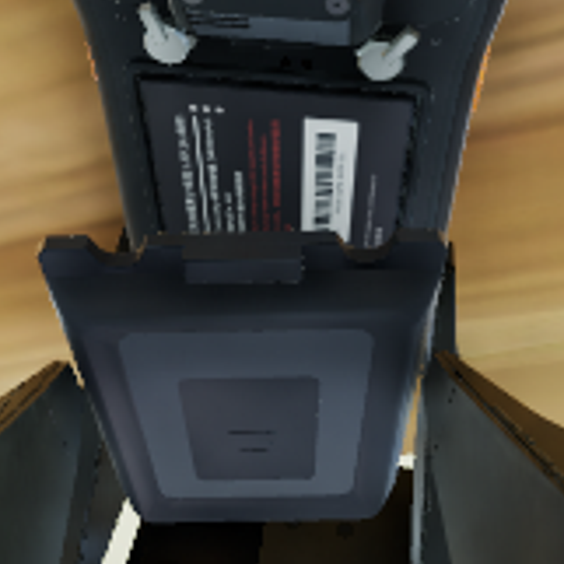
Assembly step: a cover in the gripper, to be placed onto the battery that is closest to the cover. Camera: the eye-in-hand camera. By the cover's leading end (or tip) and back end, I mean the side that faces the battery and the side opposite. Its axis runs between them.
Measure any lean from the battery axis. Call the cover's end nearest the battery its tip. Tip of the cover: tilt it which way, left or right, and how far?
8° to the right
